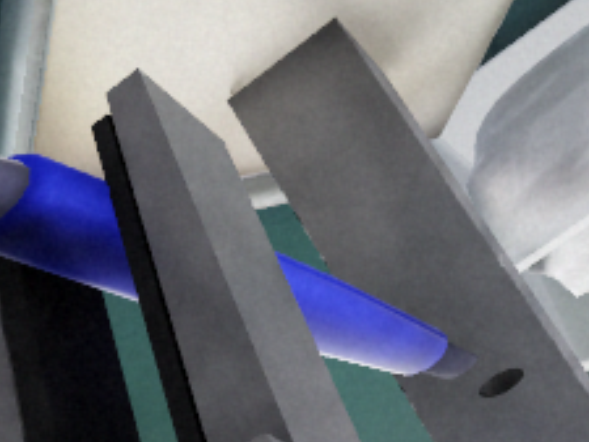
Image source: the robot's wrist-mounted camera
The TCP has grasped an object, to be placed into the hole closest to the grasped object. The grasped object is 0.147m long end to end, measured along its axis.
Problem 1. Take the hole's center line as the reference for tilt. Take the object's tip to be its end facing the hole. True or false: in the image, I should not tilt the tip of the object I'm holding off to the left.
False

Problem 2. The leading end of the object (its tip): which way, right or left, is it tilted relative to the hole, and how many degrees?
Right, 2°

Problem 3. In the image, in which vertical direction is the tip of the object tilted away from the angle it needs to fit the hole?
Up

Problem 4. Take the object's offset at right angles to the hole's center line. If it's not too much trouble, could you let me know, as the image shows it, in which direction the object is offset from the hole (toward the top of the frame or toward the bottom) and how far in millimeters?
Toward the top of the frame, 0.8 mm

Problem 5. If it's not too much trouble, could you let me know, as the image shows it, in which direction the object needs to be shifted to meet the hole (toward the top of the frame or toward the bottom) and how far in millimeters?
Toward the bottom of the frame, 0.8 mm

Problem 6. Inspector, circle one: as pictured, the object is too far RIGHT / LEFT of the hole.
Left
